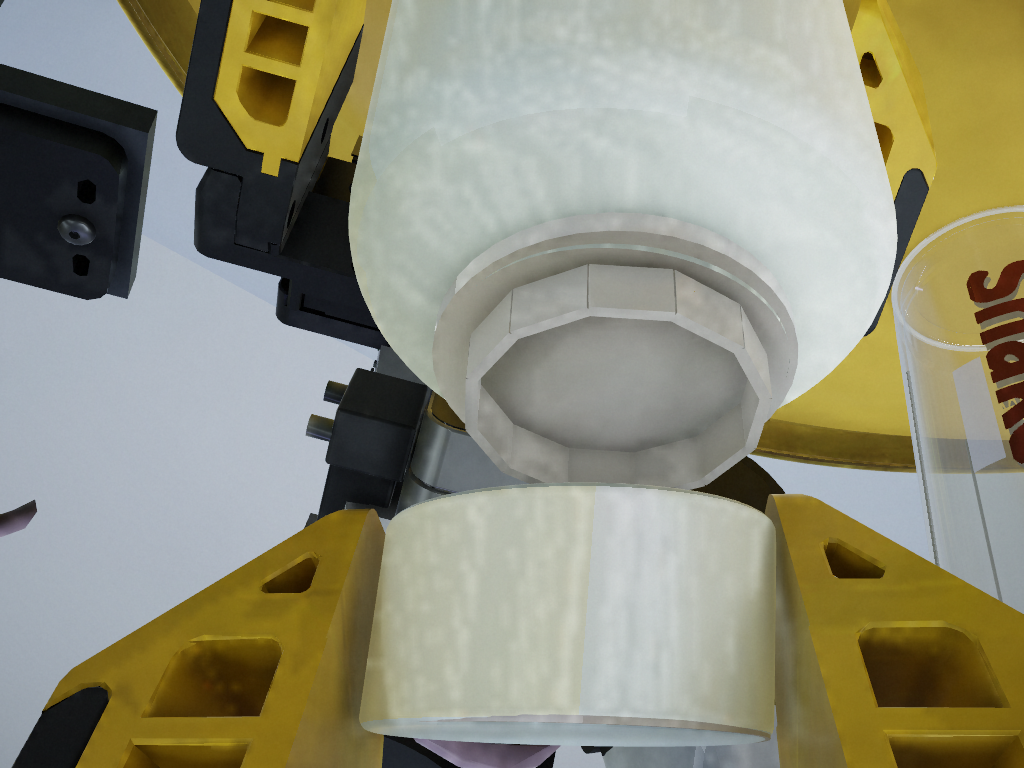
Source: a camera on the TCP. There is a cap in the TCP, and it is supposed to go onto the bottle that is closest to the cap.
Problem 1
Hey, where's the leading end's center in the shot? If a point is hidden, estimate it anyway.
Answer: [579, 525]

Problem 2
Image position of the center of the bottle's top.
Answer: [617, 414]

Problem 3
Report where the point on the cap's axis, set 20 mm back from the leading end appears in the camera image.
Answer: [577, 705]

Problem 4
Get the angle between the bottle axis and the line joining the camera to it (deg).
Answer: 50.5 deg

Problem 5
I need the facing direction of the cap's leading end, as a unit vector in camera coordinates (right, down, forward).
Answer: [0.03, -0.94, 0.34]

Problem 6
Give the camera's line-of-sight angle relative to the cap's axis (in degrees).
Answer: 77.2 deg

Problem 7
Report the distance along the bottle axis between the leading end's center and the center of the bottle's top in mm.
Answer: 12.0 mm

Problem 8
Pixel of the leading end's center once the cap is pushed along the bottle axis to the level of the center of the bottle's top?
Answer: [581, 442]

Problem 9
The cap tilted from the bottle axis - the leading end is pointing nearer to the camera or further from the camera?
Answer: Nearer

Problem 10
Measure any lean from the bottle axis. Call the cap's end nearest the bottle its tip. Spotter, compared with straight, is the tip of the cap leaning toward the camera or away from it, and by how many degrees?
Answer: Toward the camera, 21.2°

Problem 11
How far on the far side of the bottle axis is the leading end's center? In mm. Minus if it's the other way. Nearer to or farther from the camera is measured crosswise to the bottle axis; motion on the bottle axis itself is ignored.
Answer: 5.5

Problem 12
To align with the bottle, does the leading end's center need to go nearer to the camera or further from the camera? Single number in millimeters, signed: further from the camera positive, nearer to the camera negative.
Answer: -5.5

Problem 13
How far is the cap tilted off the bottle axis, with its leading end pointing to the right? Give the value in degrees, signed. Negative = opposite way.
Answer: 0.2

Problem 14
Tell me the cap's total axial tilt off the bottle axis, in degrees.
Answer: 21.2 deg
